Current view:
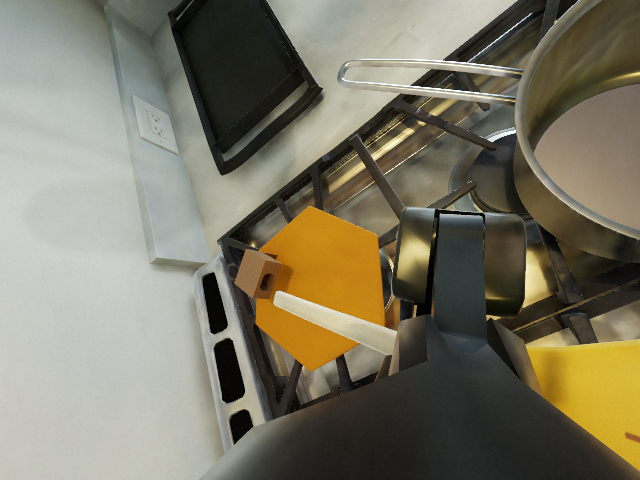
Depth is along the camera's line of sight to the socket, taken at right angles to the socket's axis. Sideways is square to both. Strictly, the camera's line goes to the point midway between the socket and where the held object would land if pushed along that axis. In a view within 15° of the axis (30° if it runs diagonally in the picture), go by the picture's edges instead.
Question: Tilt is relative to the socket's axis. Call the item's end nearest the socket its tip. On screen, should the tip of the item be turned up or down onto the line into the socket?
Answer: up

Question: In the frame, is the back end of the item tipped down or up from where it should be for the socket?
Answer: up

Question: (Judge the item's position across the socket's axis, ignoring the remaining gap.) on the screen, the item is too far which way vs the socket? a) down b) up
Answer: a

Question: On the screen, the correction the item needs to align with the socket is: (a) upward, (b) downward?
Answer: (a) upward

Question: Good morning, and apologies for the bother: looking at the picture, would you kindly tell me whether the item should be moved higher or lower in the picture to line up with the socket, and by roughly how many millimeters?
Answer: Higher, by 7.1 mm

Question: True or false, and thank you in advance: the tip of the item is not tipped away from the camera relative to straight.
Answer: False

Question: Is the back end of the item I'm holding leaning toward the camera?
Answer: Yes.

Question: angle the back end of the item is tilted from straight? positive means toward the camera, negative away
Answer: +11.0°
